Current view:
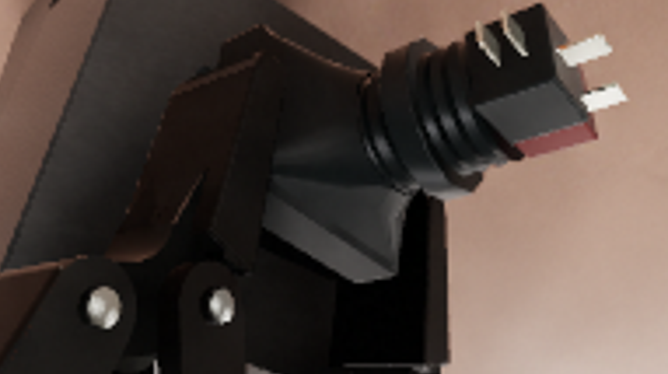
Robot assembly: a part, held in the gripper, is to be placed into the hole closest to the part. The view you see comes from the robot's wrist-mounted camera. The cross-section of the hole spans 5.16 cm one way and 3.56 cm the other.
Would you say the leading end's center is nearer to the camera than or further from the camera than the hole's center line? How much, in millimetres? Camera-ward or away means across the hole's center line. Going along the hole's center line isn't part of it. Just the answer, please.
nearer, 9.0 mm

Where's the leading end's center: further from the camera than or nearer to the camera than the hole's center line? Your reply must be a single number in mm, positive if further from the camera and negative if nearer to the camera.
-9.0

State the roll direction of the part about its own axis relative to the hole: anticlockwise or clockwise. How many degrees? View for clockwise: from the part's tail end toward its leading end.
anticlockwise, 1°

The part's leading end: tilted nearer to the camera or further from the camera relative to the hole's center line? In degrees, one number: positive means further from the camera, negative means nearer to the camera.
-14

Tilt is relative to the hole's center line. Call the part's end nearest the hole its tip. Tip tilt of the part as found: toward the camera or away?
As found, the tip is tilted 14° toward the camera.

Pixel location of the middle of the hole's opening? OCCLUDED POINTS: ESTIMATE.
(269, 174)

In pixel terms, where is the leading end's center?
(289, 167)

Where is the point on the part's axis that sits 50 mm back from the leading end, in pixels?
(522, 87)

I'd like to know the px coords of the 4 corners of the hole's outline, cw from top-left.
(199, 62), (357, 153), (337, 283), (158, 200)

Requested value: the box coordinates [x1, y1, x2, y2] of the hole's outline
[158, 62, 357, 283]

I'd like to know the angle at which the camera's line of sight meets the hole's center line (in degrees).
40°

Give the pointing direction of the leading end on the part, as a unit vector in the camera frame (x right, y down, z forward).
[-0.75, 0.32, 0.58]

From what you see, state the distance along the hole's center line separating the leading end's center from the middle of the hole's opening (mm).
17.6 mm

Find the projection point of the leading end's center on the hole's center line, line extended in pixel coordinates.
(318, 156)

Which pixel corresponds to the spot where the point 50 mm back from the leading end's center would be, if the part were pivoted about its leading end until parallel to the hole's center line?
(492, 93)

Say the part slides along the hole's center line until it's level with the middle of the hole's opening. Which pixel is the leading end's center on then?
(241, 184)
